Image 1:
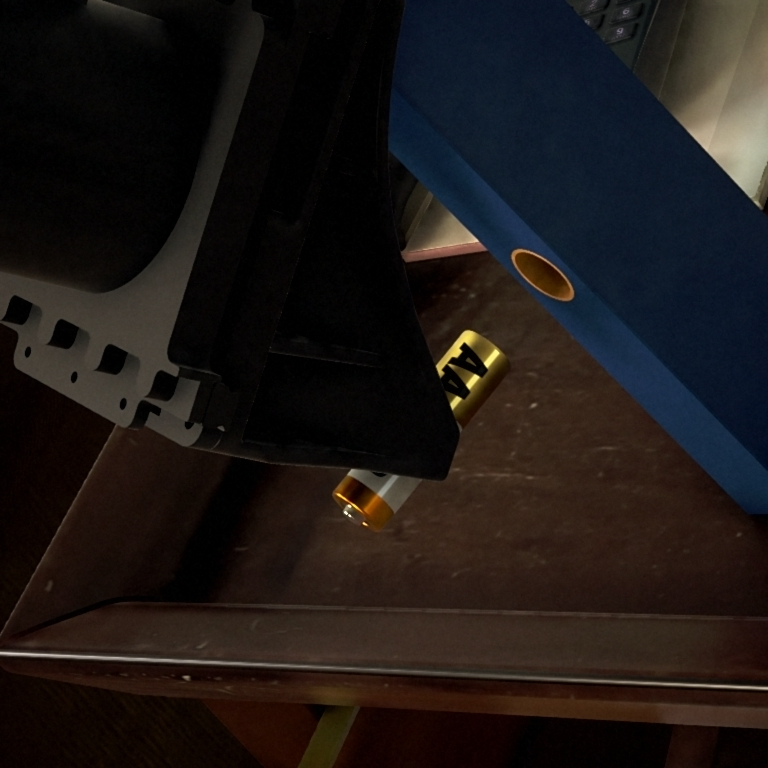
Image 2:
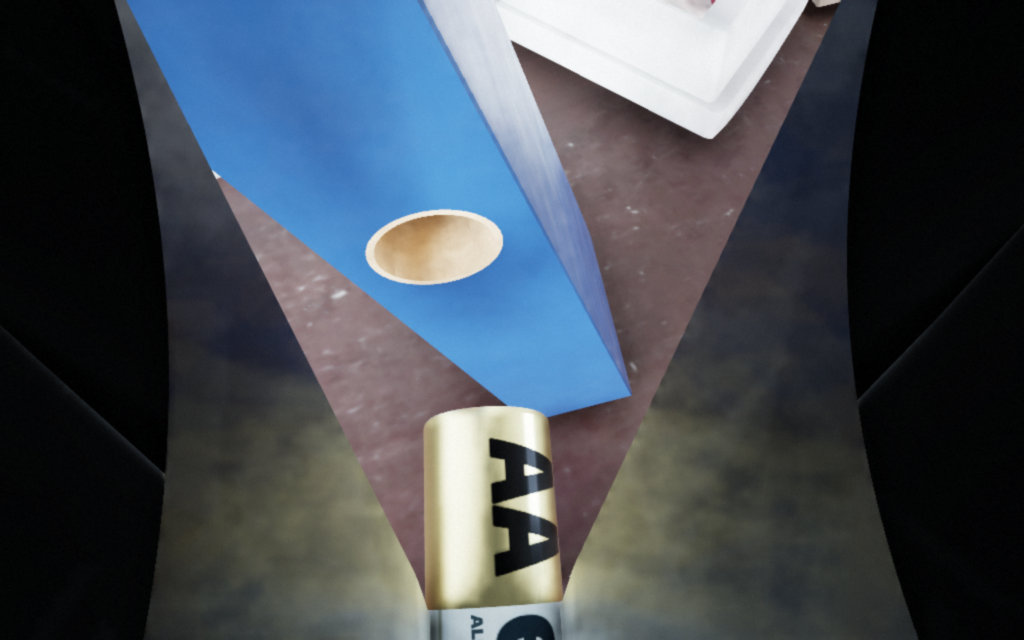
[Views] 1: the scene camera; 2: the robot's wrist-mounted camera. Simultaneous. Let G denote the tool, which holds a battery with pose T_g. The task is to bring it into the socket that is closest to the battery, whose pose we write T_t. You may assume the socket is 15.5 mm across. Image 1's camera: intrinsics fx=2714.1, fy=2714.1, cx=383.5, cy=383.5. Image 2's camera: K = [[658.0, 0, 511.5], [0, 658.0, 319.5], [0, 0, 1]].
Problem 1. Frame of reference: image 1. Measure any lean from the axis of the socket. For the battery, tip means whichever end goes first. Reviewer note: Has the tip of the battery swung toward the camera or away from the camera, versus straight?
The tip has swung 7° toward the camera.
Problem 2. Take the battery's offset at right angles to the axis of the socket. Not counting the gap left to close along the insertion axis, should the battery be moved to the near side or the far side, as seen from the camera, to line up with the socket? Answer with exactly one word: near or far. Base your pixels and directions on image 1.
far
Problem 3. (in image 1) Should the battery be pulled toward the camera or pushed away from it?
pushed
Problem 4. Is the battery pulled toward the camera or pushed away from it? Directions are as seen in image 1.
pulled
